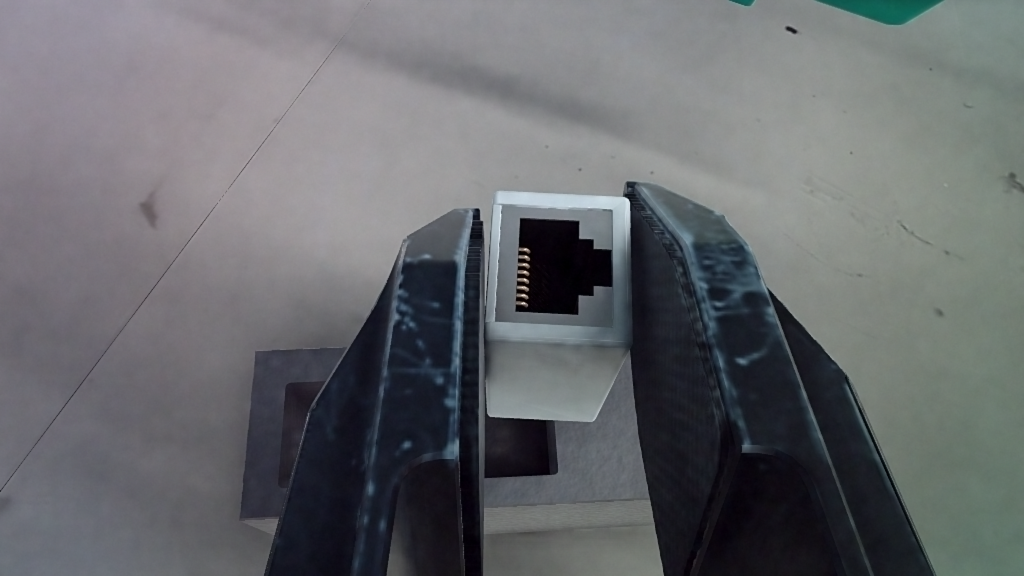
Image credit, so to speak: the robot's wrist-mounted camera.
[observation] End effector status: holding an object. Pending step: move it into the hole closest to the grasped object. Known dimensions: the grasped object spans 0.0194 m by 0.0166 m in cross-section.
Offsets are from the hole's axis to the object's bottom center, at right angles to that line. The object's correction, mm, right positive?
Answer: -4.8 mm
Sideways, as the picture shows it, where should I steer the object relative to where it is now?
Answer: Further left
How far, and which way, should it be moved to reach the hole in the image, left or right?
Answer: 4.8 mm left
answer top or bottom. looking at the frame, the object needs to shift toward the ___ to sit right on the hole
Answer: bottom
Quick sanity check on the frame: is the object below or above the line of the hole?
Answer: Above
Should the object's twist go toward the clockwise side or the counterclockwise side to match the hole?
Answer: counterclockwise
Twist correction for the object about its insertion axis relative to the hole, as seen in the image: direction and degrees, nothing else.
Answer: counterclockwise 6°
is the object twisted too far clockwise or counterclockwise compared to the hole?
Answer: clockwise
